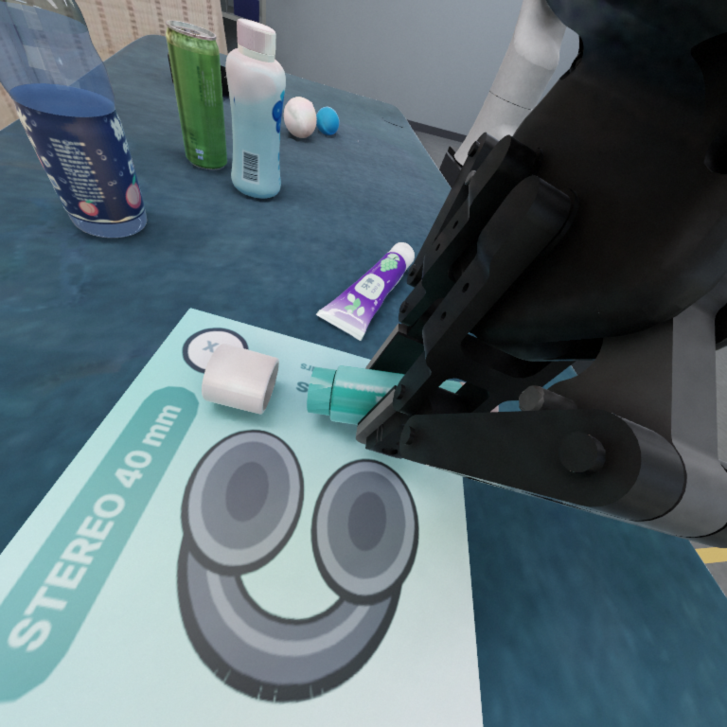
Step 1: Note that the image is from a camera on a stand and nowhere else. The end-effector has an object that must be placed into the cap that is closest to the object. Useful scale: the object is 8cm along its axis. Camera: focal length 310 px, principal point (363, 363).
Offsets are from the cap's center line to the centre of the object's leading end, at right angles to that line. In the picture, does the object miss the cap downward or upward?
It misses upward in the picture.

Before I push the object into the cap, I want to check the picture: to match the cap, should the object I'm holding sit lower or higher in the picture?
lower

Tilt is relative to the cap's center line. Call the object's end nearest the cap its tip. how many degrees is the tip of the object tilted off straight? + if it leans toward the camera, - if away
-10°

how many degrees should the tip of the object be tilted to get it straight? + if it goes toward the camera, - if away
+10°

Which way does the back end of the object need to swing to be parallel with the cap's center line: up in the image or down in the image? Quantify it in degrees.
7 deg down

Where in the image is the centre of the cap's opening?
(271, 386)

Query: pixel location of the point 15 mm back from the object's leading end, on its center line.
(345, 394)

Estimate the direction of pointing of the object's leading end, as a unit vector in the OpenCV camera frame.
[-0.99, -0.14, 0.02]

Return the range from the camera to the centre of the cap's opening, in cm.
14.5 cm

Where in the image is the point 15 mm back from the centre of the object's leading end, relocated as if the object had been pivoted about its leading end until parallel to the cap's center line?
(344, 398)

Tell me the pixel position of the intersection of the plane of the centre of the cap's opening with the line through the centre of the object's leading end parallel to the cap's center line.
(273, 379)
